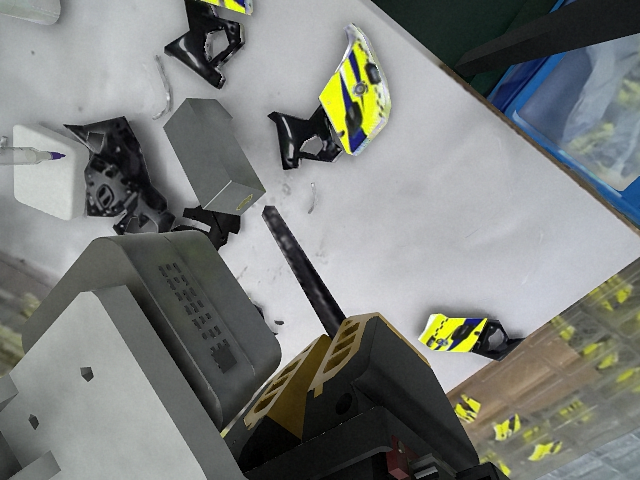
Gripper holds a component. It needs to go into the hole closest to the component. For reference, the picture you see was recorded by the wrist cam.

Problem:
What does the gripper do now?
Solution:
Shift the component 9.5 mm left and 1.3 mm towards the camera. Then push it straight in.
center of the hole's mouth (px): [244, 202]
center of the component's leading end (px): [264, 206]
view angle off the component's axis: 63.1 degrees
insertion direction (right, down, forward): [-0.50, -0.82, 0.29]
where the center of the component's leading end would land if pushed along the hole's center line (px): [258, 196]
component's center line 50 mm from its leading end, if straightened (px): [304, 276]
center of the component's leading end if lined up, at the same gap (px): [250, 212]
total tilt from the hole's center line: 1.8 degrees
